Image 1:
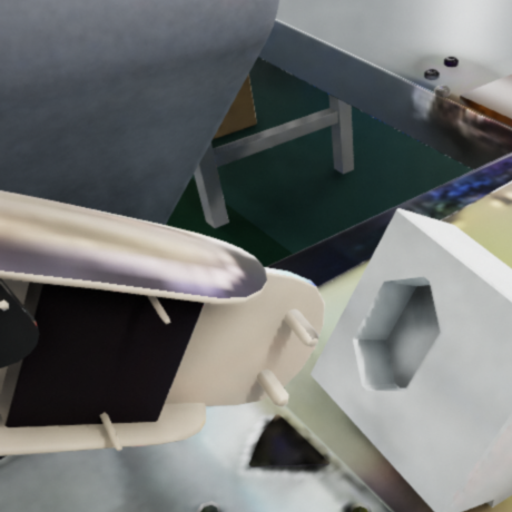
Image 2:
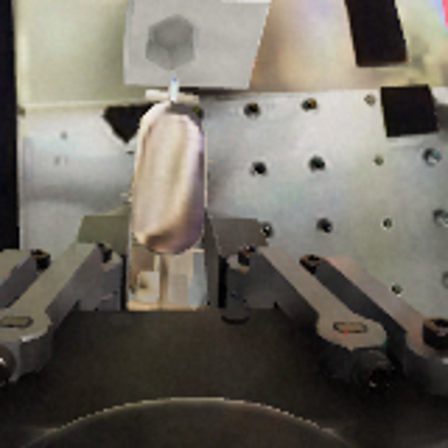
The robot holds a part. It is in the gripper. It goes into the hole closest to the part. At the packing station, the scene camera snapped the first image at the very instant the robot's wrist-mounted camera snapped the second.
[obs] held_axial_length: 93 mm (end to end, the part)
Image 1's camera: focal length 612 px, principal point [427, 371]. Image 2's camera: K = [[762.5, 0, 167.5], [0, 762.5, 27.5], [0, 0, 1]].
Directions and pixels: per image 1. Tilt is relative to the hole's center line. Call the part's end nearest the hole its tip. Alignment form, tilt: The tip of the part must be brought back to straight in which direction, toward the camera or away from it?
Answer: The tip must be brought back 5° away from the camera.

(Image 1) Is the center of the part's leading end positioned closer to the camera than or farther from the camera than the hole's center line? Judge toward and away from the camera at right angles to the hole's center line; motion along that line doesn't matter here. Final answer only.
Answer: farther

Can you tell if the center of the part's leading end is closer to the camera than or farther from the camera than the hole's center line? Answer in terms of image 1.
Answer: farther

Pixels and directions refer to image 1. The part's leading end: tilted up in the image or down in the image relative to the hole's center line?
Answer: down

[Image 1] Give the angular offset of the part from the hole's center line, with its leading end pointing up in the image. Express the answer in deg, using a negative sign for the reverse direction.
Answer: -2
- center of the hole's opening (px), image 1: [394, 335]
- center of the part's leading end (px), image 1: [312, 345]
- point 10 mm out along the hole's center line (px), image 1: [362, 334]
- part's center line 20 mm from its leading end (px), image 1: [217, 338]
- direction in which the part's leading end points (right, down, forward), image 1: [0.66, 0.02, 0.75]
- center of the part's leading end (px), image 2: [170, 91]
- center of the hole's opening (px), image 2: [172, 43]
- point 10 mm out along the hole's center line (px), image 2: [174, 62]
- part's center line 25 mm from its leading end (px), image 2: [167, 148]
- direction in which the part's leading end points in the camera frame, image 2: [0.04, -0.68, 0.73]
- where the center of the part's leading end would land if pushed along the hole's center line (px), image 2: [167, 50]
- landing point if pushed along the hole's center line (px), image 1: [381, 346]

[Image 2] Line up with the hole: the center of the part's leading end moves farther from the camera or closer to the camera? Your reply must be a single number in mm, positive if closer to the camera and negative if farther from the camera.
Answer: 3.6

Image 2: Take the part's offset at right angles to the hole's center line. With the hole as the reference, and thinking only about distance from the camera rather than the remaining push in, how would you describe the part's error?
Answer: Further from the camera than the target
